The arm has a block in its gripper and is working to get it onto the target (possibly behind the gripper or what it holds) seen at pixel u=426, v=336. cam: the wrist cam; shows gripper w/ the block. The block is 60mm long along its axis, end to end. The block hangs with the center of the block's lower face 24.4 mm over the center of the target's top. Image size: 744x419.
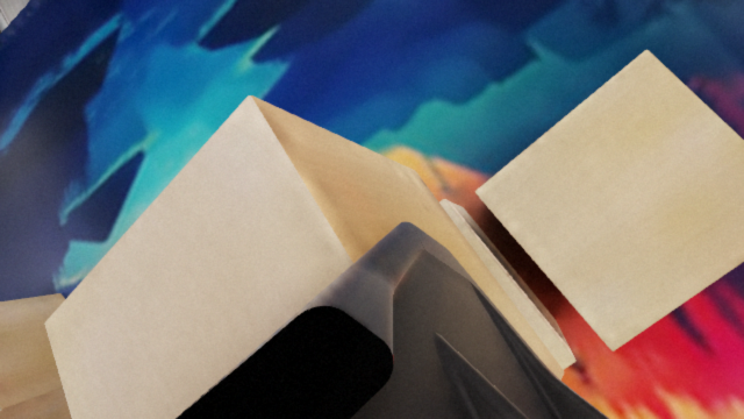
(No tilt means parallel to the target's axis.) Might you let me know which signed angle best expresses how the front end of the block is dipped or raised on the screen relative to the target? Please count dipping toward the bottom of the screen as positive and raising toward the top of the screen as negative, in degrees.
+4°

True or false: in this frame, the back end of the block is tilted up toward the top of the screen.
True

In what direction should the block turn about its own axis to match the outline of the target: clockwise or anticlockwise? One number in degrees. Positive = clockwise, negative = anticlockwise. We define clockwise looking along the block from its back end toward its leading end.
-1

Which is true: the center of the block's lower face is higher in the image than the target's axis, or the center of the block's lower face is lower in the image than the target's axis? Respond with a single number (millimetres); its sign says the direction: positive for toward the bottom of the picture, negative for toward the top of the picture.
-6.7

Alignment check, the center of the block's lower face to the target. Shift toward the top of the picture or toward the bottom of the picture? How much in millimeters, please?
Down, 6.7 mm

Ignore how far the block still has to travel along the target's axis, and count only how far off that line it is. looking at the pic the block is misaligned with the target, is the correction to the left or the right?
to the right

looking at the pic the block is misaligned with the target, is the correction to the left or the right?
to the right

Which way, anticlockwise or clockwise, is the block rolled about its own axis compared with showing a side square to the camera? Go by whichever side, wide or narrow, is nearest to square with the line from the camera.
Anticlockwise

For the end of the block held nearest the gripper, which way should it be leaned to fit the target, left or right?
right

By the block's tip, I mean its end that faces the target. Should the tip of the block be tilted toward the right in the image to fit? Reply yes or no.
no
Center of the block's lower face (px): (391, 330)
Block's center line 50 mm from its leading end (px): (249, 370)
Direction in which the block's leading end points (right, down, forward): [0.47, 0.10, 0.87]
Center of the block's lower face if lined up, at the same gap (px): (409, 358)
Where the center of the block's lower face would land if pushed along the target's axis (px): (411, 312)
